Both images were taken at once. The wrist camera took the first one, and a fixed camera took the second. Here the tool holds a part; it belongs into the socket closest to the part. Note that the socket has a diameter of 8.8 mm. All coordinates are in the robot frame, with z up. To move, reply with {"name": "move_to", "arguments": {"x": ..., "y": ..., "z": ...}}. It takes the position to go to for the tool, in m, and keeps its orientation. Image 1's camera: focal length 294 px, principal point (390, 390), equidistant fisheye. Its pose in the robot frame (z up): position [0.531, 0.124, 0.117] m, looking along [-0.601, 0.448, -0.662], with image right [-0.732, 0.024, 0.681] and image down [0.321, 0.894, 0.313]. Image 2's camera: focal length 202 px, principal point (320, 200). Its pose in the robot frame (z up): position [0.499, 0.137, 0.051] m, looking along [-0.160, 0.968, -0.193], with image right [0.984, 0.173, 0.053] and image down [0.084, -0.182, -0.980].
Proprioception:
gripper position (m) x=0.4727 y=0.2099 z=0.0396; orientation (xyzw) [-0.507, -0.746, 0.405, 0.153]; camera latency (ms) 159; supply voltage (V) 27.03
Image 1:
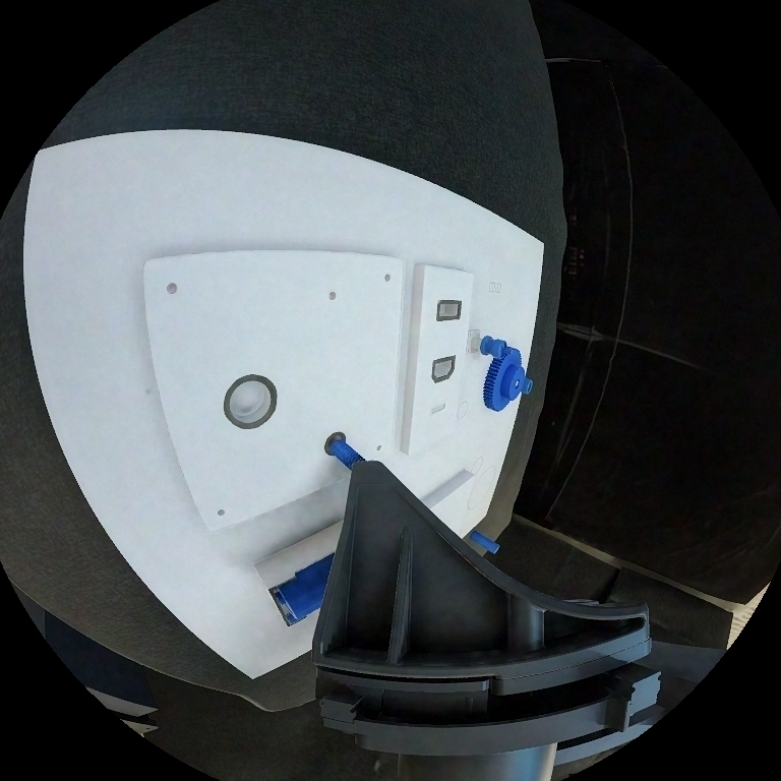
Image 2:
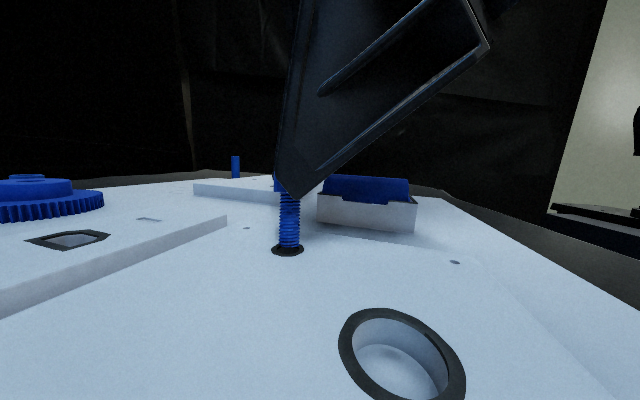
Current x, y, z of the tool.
x=0.4727 y=0.2099 z=0.0396
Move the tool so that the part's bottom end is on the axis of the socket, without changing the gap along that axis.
{"name": "move_to", "arguments": {"x": 0.4724, "y": 0.2097, "z": 0.0396}}
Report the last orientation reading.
[-0.507, -0.746, 0.405, 0.153]
